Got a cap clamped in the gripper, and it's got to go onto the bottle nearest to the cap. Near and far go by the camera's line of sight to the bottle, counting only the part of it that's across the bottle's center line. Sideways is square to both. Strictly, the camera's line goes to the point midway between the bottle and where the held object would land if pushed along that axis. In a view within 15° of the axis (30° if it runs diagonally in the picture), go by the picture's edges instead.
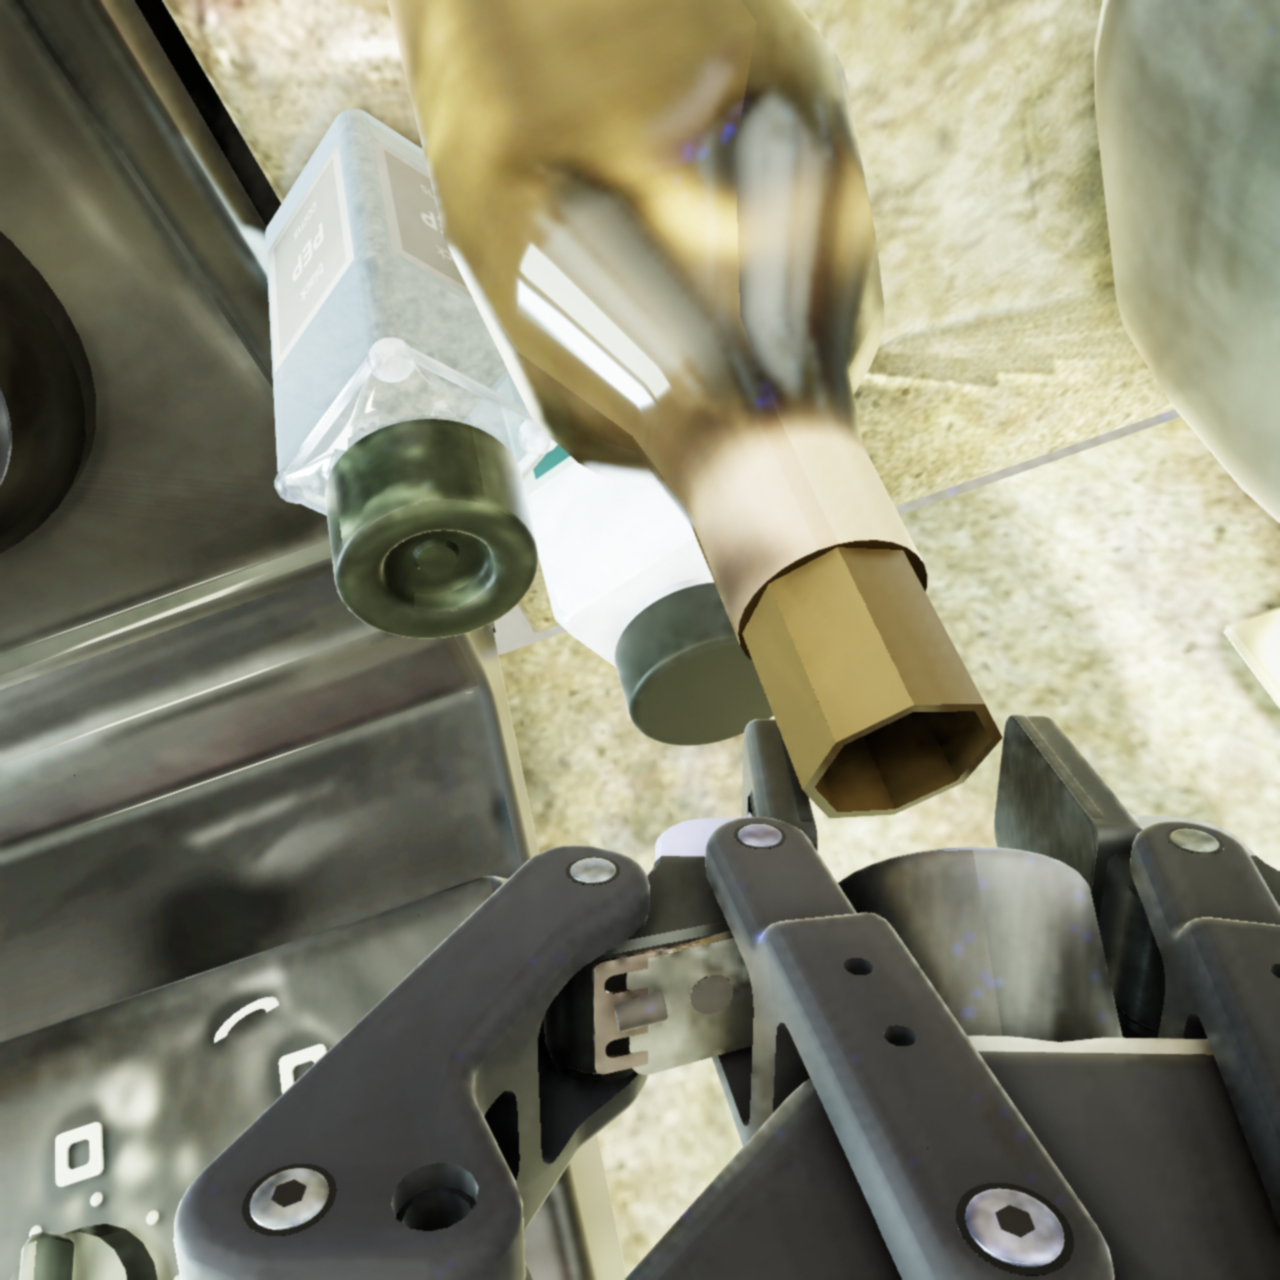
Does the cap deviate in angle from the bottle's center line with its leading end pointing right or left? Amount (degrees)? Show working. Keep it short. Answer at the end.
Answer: Leading end at [951, 894]
10 mm back along its center line: [963, 977]
If it were straight, that would be at [987, 972]
The difference has a component of 23.5 px left
At about 8.85 px/mm, that's 23.5 / 8.85 = 2.7 mm
Its tail end leans asin(2.7 / 10) = 16° that way, so its leading end points right
Answer: 16 degrees right

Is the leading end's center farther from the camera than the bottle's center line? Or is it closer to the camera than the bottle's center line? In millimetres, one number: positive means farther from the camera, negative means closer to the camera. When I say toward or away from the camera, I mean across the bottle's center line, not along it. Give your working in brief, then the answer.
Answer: Leading end at [951, 894], bottle at [903, 763]
Gap along the axis ≈ 14.7 mm
Pushed straight on, it lands at [905, 791]
Its miss has a component of 25.8 px farther from the camera
Scale that way ≈ 3.62 px/mm
Offset = 25.8 / 3.62 = 7.1 mm
Answer: 7.1
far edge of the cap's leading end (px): [970, 936]
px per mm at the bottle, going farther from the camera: 3.8
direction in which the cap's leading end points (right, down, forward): [0.02, -0.83, 0.56]
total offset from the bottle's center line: 7.2 mm
